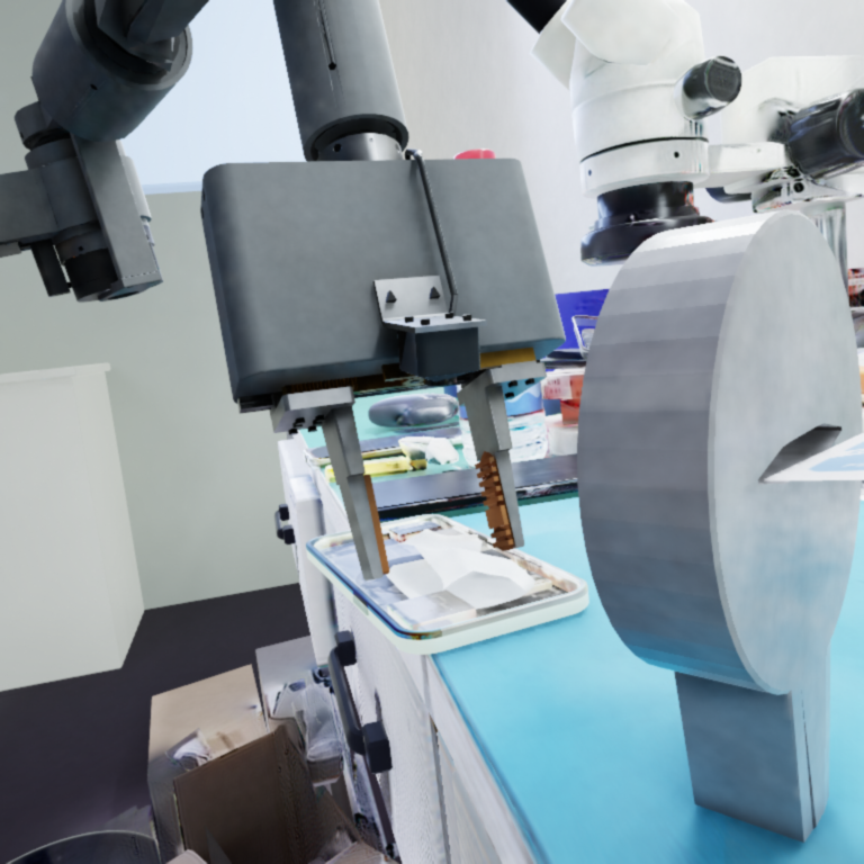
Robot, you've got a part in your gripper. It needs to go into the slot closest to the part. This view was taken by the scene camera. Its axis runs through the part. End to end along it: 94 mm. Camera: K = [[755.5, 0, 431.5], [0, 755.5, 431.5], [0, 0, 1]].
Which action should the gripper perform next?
Swing the part's tail end 3.8° down in the image and 7.7° away from the camera, pivoting on its leading end. Shift the part 10.4 mm away from the camera. Then guide it straight in.
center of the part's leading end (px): (824,451)
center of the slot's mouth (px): (805,451)
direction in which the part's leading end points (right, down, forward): [-0.65, 0.06, 0.76]
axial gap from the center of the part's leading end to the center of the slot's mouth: 6.0 mm
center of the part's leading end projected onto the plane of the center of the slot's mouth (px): (787,450)
